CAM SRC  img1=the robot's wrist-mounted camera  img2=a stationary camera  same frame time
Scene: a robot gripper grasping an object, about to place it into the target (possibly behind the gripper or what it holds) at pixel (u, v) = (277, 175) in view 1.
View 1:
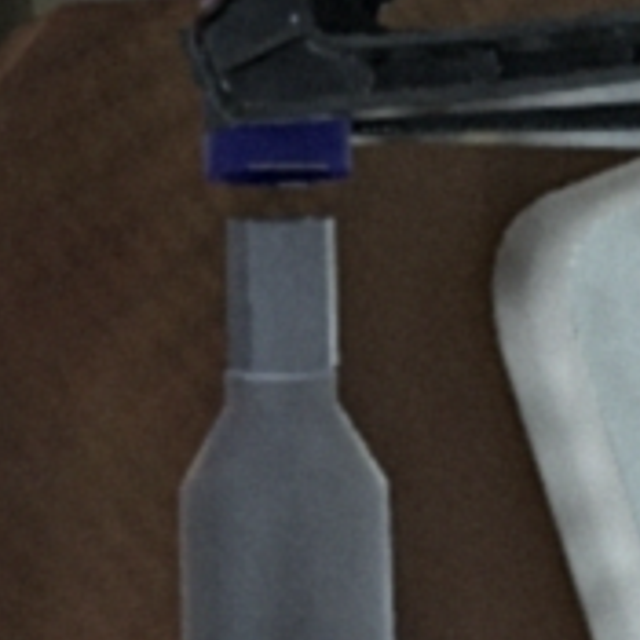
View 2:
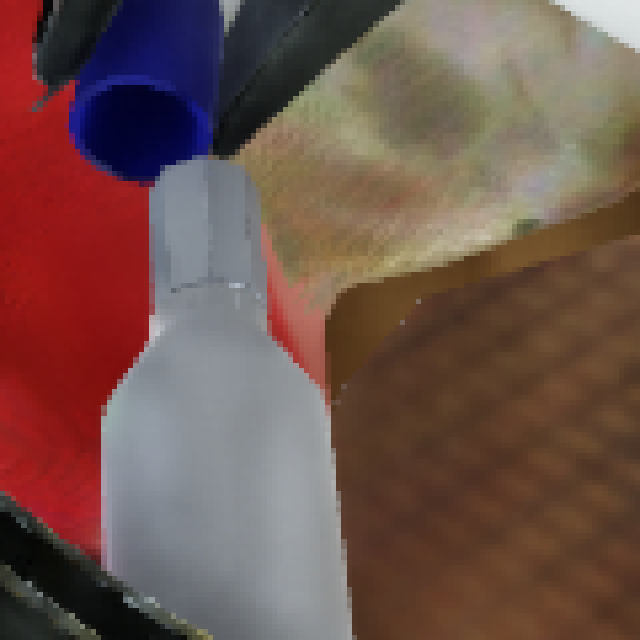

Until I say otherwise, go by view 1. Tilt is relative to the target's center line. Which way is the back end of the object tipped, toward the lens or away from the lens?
Away from the lens
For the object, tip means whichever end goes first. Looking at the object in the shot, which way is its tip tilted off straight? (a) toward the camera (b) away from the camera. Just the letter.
a
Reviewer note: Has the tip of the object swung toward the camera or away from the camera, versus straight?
The tip has swung 9° toward the camera.
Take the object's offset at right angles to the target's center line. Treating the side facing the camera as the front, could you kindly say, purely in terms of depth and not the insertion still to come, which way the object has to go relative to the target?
Toward the front
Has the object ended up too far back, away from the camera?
Yes
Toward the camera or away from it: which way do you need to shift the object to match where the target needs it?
Toward
